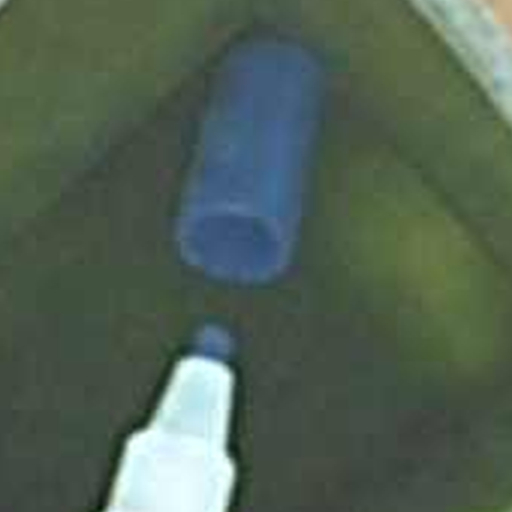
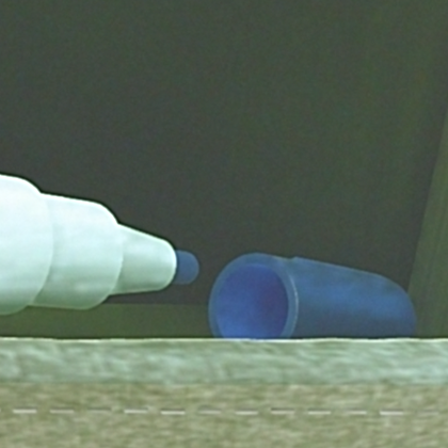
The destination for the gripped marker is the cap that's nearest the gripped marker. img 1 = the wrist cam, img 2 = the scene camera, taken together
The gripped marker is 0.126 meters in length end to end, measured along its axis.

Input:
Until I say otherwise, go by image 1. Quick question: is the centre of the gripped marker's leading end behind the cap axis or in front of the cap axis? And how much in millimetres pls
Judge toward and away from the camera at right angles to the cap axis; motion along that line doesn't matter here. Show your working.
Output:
Image 1: leading end at (216, 334), cap at (232, 244)
Image 2: leading end at (190, 268), cap at (251, 308)
Let g be the gap along the axis, d the offset away from image 1's camera, and s the offset to the right in image 1
s ≈ 0.6 mm
In image 1 it looks 10.9 mm out along the axis: 0.77 g + 0.64 d = 10.9
In image 2 it looks -3.9 mm across the axis (down is positive): 0.8 d + 0.6 s = -3.9
Solving: g = 18.6 mm, d = -5.3 mm
Final answer: 5.3 mm in front
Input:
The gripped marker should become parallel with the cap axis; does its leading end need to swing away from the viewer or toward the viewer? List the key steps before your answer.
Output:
Leading end at (216, 334)
20 mm back along its center line: (176, 475)
If it were straight, that would be at (182, 473)
The difference has a component of 3.9 px away from the viewer
At about 4.43 px/mm, that's 3.9 / 4.43 = 0.9 mm
Its tail end leans asin(0.9 / 20) = 3° that way, so its leading end points toward the viewer
Final answer: Away
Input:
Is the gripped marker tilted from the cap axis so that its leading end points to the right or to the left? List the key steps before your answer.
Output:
Leading end at (216, 334)
20 mm back along its center line: (176, 475)
If it were straight, that would be at (182, 473)
The difference has a component of 5.4 px to the left
At about 9.06 px/mm, that's 5.4 / 9.06 = 0.6 mm
Its tail end leans asin(0.6 / 20) = 2° that way, so its leading end points to the right
Final answer: Right
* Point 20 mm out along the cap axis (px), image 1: (203, 365)
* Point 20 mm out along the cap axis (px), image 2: (157, 296)
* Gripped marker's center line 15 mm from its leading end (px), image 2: (103, 258)
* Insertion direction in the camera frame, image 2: [0.57, 0.05, 0.82]
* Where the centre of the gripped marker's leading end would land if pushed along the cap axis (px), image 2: (276, 282)
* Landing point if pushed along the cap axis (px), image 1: (242, 220)
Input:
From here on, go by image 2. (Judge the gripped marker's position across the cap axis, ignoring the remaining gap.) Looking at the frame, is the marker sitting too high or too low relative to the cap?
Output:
Too high
